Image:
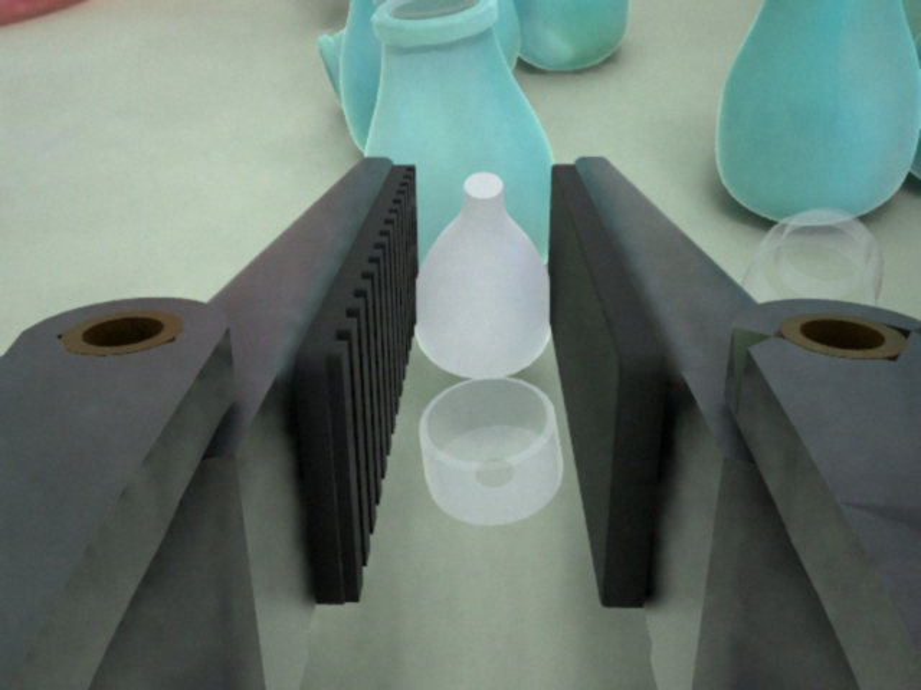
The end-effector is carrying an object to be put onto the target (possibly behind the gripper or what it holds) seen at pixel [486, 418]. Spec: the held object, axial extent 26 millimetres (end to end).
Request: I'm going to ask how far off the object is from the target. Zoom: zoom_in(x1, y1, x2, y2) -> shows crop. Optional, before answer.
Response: zoom_in(290, 140, 750, 600)
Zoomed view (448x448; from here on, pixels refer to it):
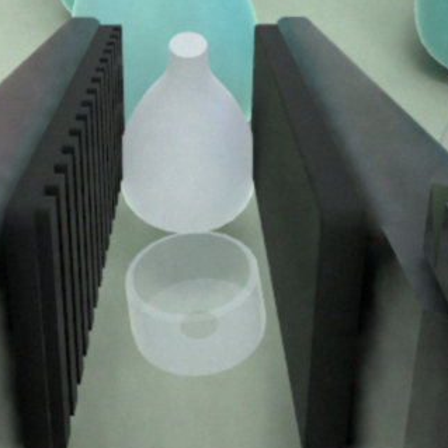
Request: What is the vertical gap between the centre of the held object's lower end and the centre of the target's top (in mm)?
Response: 9.0
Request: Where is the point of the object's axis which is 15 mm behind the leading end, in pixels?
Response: [188, 108]
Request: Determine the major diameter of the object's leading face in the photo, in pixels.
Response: 135
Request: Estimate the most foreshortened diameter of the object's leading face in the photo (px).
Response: 104
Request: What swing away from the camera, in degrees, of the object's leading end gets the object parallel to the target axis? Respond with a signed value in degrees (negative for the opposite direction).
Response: -15.2
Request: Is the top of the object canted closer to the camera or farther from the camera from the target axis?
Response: closer
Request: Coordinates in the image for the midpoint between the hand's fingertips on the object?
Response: [187, 99]
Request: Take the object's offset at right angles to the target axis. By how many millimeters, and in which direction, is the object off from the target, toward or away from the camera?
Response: 9.9 mm away from the camera
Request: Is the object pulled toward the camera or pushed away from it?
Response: pushed
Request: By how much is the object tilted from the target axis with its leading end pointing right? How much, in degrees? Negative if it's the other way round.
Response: -5.5
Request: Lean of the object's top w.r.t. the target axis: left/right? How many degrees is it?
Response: 5.5° right
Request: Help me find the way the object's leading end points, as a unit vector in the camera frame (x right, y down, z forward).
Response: [0.01, 0.61, 0.79]
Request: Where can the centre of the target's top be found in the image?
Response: [191, 271]
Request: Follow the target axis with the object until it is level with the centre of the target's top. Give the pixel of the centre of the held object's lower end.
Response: [194, 227]
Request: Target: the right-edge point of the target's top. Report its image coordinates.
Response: [258, 262]
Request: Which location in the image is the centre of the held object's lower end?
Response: [187, 179]
